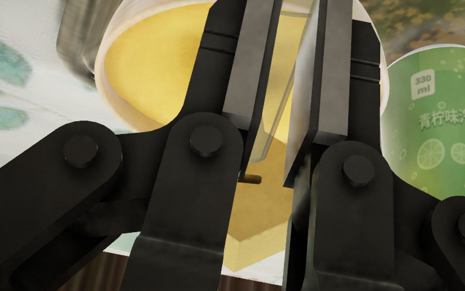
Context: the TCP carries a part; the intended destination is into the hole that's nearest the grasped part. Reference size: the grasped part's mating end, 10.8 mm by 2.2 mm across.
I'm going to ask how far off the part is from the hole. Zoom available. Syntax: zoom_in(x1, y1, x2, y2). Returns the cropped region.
zoom_in(200, 120, 300, 220)
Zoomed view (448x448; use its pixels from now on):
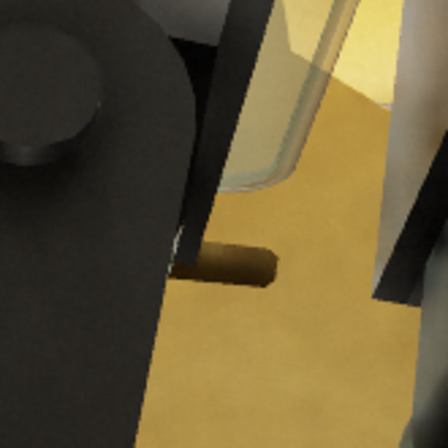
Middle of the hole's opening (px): (201, 261)
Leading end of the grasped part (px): (210, 187)
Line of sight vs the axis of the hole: 26.2°
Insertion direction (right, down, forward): [-0.05, 0.49, 0.87]
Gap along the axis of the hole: 15.6 mm
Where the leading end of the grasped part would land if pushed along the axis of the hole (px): (196, 279)

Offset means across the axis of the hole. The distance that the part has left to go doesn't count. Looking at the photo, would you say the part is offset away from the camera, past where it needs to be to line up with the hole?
No

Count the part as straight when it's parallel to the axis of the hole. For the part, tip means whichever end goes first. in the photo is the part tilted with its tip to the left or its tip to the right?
left

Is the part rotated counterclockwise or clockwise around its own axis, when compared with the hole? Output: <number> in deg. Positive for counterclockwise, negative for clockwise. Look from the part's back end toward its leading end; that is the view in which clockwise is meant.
3.6

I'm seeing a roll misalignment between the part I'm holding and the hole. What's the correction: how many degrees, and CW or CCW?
3.6° CW
